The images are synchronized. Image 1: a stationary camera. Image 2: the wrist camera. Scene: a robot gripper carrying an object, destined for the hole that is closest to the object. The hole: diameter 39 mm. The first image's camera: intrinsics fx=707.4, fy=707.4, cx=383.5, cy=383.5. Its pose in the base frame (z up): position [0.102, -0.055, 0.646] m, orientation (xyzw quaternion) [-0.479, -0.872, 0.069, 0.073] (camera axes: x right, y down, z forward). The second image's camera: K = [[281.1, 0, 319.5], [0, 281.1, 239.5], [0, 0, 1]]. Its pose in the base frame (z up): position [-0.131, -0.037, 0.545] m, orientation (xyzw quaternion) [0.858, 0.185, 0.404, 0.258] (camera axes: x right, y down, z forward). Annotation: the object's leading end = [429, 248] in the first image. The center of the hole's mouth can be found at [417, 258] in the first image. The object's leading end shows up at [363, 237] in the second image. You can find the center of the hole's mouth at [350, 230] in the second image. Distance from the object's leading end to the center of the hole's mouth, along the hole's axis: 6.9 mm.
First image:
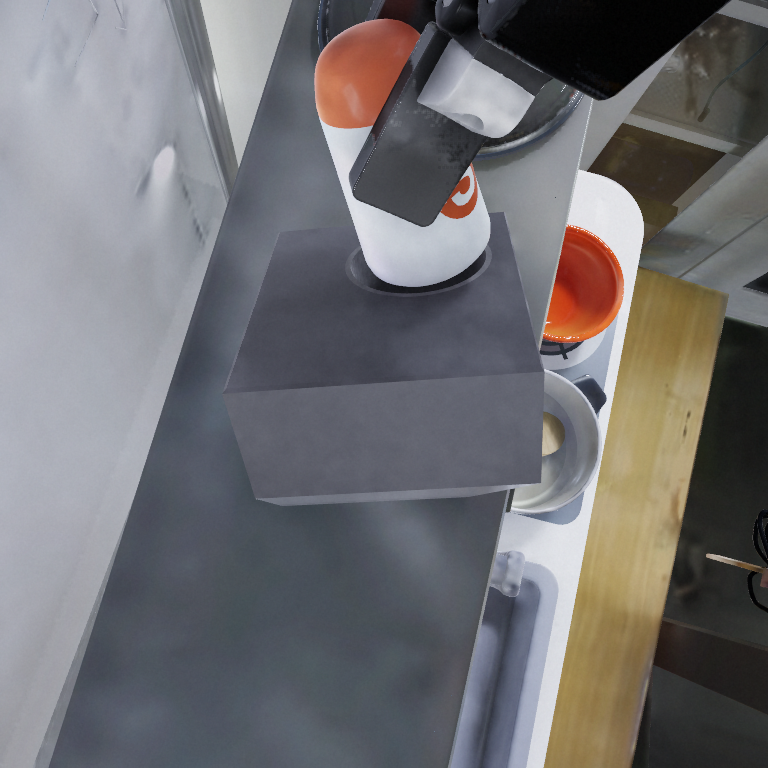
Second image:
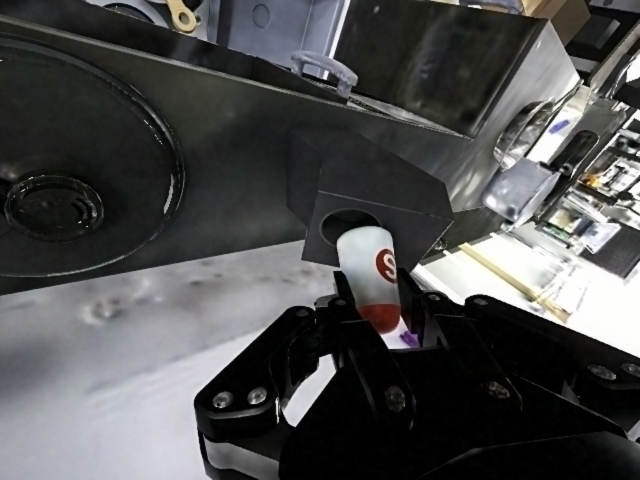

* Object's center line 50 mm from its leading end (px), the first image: [373, 76]
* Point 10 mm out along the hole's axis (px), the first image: [414, 226]
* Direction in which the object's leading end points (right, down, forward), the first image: [0.29, 0.63, 0.72]
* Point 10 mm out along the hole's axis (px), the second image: [349, 242]
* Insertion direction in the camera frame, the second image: [0.11, -0.77, 0.63]
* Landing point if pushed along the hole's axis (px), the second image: [363, 229]
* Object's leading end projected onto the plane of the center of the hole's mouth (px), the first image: [431, 270]
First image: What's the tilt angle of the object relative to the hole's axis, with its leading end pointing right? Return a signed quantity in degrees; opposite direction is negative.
11
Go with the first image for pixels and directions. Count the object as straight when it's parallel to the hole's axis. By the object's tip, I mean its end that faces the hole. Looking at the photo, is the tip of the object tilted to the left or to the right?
To the right.
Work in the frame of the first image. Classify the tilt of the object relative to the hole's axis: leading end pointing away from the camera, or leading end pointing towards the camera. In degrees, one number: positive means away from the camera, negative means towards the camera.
12
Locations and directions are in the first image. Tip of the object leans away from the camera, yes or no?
Yes
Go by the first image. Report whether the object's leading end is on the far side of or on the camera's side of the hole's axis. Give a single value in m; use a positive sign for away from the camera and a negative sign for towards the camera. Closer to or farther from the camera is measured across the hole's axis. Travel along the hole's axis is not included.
-0.0077
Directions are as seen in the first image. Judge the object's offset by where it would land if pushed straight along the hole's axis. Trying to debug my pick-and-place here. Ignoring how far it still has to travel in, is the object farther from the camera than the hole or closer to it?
Closer
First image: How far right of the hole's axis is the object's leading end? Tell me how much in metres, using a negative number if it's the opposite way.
0.0036
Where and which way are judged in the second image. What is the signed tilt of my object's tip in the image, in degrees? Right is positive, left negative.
-8°
